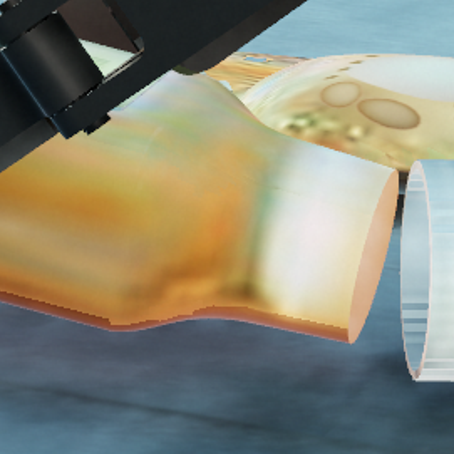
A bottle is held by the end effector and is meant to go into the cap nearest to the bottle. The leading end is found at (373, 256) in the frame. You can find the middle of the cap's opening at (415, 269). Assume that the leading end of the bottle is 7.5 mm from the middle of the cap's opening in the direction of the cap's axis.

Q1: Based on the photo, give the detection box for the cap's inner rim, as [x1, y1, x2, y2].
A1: [401, 168, 430, 371]
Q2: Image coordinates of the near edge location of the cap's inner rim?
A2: (430, 270)
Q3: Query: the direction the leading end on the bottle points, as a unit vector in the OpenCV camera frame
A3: [0.96, 0.25, -0.14]
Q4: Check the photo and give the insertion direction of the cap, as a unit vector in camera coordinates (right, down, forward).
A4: [0.99, 0.01, 0.13]
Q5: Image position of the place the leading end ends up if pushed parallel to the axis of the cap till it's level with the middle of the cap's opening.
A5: (414, 257)
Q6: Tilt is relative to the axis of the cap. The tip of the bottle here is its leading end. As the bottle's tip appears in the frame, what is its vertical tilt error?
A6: Tip tilted down
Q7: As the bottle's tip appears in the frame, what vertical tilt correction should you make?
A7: Tip tilted up
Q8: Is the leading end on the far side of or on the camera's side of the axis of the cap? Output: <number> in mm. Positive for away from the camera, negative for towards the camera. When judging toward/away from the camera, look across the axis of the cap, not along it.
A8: 2.1
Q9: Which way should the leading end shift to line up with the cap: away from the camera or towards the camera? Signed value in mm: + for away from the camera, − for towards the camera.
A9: -2.1
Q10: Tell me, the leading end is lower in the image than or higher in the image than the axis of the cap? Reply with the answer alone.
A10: Higher
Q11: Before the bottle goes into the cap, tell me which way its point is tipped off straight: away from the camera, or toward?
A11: Toward
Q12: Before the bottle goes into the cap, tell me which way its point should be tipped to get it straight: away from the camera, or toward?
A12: Away
